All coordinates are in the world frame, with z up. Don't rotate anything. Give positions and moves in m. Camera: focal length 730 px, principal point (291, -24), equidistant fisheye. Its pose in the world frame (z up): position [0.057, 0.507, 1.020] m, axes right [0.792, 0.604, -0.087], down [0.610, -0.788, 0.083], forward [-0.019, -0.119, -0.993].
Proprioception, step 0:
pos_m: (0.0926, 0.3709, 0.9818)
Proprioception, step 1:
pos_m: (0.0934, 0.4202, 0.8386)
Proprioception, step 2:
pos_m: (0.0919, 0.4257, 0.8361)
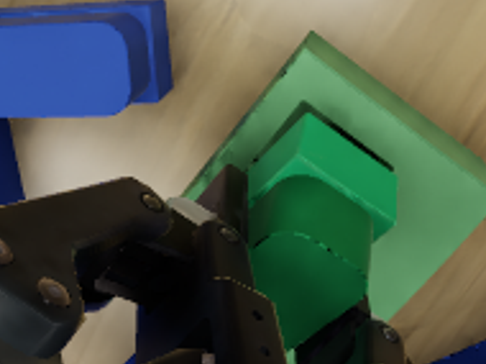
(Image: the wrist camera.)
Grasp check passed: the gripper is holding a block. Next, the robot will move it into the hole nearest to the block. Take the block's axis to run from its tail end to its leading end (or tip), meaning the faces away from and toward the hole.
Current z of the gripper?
0.8361

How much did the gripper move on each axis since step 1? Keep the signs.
(-0.0015, 0.0055, -0.0025)

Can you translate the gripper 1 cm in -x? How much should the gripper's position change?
(-0.0100, 0.0000, 0.0000)

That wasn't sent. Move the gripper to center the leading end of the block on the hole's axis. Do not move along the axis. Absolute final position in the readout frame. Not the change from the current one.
(0.0945, 0.4198, 0.8361)
